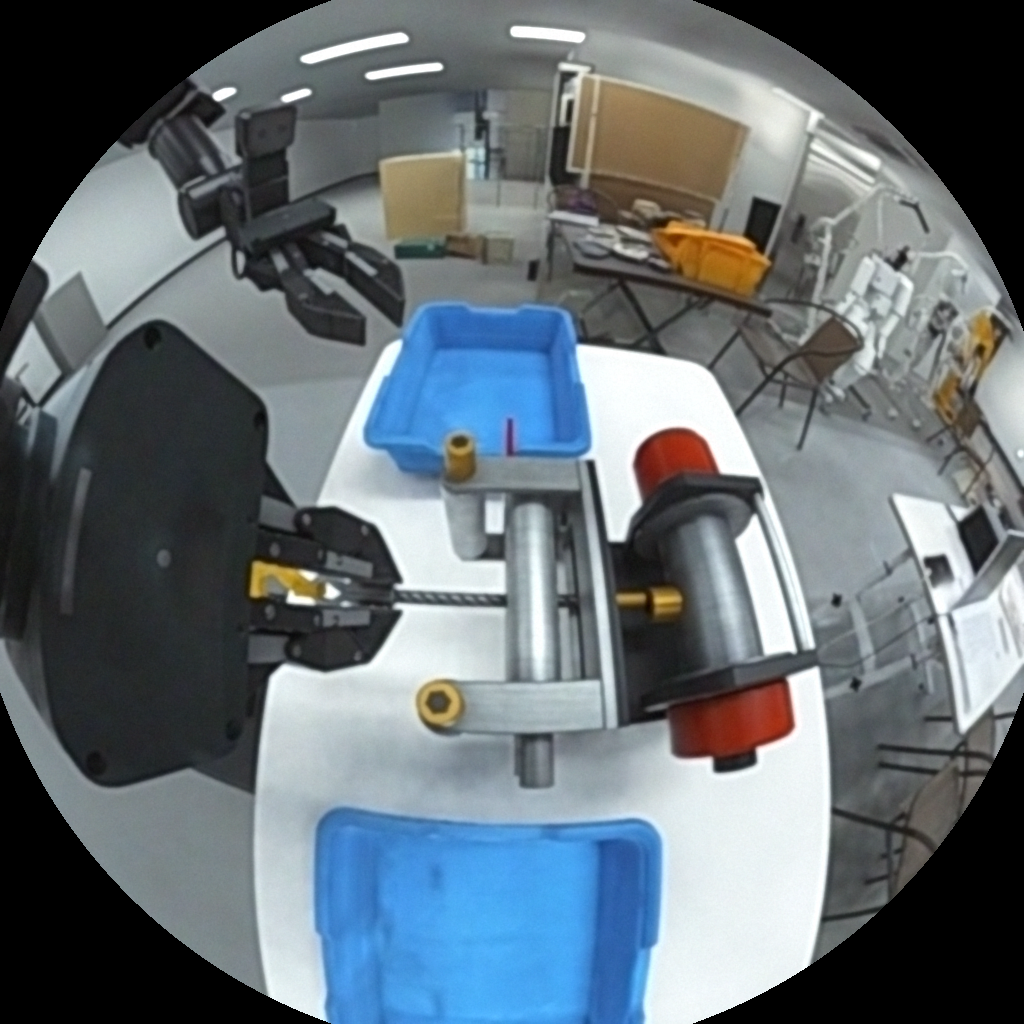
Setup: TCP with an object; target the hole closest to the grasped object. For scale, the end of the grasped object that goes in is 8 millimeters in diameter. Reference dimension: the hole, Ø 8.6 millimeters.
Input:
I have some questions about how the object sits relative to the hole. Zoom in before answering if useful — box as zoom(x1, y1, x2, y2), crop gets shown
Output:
zoom(580, 560, 680, 660)
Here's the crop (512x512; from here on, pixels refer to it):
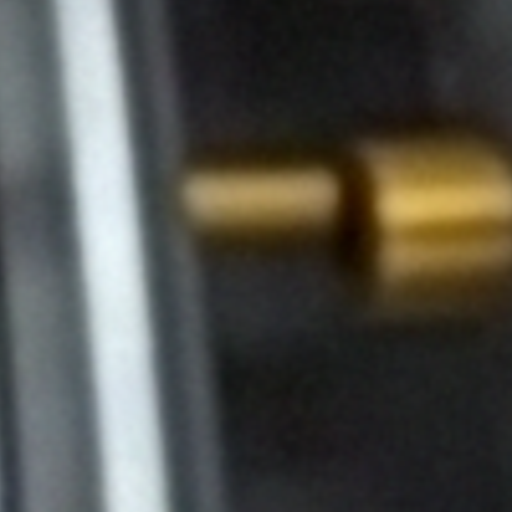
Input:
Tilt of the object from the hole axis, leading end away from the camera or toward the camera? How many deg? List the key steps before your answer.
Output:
If it were straight, the object would be seen about 68° from end-on
It's seen about 65° from end-on
Its rear end leans 68 - 65 = 3° toward the camera, so its leading end points away from the camera
Final answer: away, 3 degrees
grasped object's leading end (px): (326, 202)
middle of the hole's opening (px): (349, 233)
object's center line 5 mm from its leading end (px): (287, 203)
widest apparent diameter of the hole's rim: 83 px
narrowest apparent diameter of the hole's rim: 32 px
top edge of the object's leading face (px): (325, 167)
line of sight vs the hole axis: 67 degrees
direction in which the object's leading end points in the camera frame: [1.00, 0.04, 0.09]
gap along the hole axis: 1.0 mm
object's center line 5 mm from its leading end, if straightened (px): (286, 203)
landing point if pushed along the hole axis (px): (334, 201)
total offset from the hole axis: 5.6 mm
